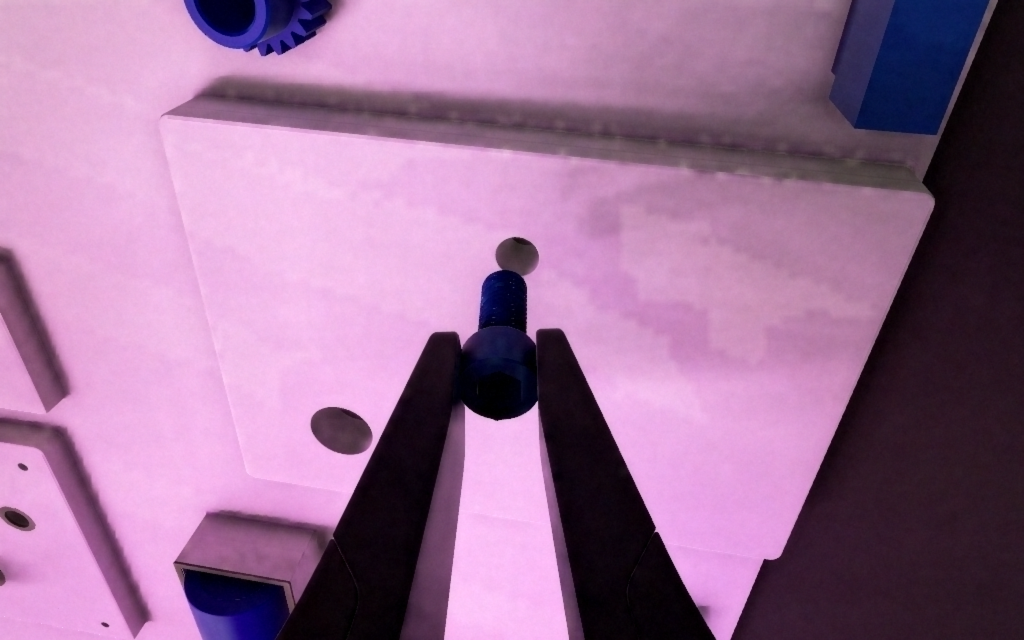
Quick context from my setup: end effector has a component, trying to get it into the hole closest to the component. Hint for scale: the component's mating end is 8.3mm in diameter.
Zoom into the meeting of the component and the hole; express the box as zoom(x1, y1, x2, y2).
zoom(410, 150, 640, 380)
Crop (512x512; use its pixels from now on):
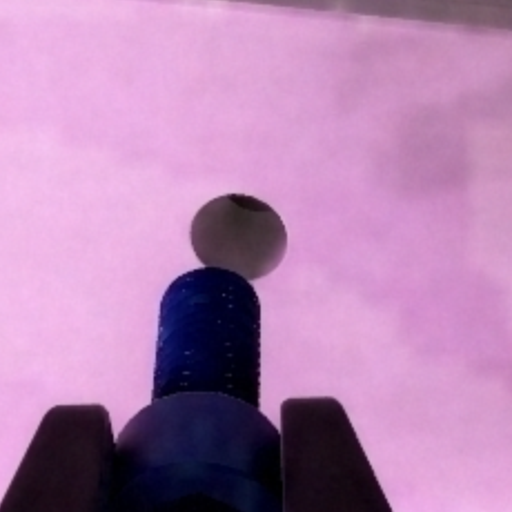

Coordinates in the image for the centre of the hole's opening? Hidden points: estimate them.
(238,238)

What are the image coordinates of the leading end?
(210,305)

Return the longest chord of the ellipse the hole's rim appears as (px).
97 px

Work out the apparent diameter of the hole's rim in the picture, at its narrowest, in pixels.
82 px

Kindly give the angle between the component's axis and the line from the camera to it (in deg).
33°

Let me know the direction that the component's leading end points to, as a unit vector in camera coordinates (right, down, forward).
[0.03, -0.58, 0.81]

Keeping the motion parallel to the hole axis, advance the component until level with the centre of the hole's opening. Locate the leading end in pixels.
(240,211)

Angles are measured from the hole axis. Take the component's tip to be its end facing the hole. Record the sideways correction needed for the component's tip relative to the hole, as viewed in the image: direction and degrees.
Right, 7°

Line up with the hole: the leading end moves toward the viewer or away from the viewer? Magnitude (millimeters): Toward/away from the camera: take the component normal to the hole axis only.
away, 2.8 mm

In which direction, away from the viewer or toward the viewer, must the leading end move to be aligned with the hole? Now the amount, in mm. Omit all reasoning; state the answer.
away, 2.8 mm
